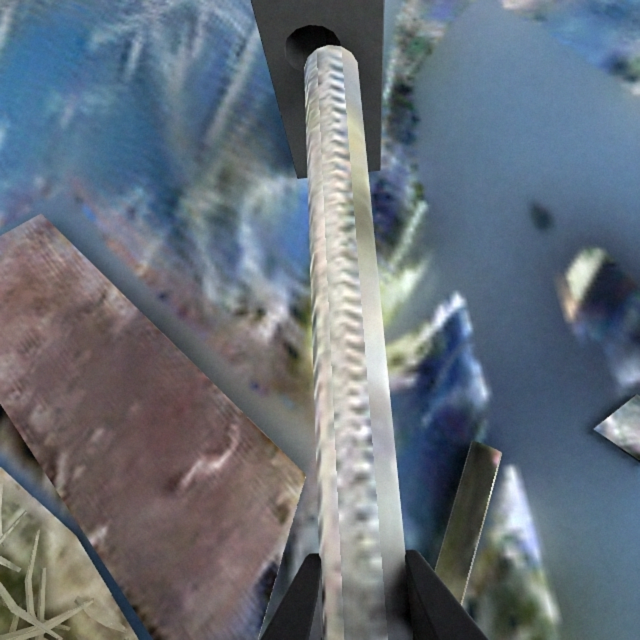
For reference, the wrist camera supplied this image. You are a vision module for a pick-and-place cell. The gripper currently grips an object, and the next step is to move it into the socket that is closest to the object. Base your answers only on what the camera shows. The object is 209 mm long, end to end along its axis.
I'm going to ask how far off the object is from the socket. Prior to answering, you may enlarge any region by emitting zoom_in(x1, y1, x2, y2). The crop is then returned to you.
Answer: zoom_in(160, 0, 500, 340)
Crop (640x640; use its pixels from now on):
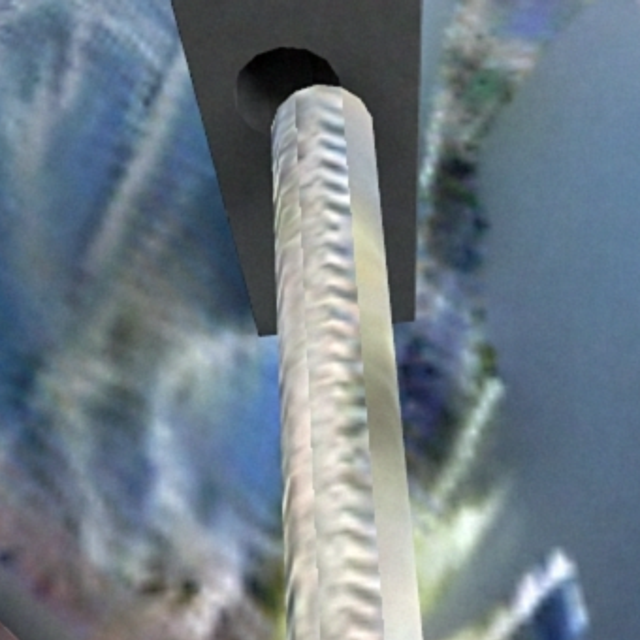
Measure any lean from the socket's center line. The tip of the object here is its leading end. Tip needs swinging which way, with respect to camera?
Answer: Toward the camera.
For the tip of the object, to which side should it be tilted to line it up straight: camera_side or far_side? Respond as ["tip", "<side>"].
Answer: ["tip", "camera_side"]
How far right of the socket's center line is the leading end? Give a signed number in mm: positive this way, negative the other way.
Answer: 5.8
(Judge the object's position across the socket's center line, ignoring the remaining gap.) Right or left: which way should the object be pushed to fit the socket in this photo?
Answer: It should be pushed to the left.
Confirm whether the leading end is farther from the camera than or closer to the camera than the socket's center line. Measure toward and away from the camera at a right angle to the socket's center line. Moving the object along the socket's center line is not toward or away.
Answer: farther
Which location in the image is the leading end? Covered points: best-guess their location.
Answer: (322, 131)
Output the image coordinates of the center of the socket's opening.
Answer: (287, 95)
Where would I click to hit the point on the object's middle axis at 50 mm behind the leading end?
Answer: (336, 357)
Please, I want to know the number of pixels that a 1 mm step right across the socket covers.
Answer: 5.6
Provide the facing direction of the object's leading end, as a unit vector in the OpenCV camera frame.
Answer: [-0.03, -0.91, 0.41]
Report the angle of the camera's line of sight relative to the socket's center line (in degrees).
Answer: 43°
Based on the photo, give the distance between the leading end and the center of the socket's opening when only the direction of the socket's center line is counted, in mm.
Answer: 7.2 mm
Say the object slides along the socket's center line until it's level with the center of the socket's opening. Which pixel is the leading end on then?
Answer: (320, 100)
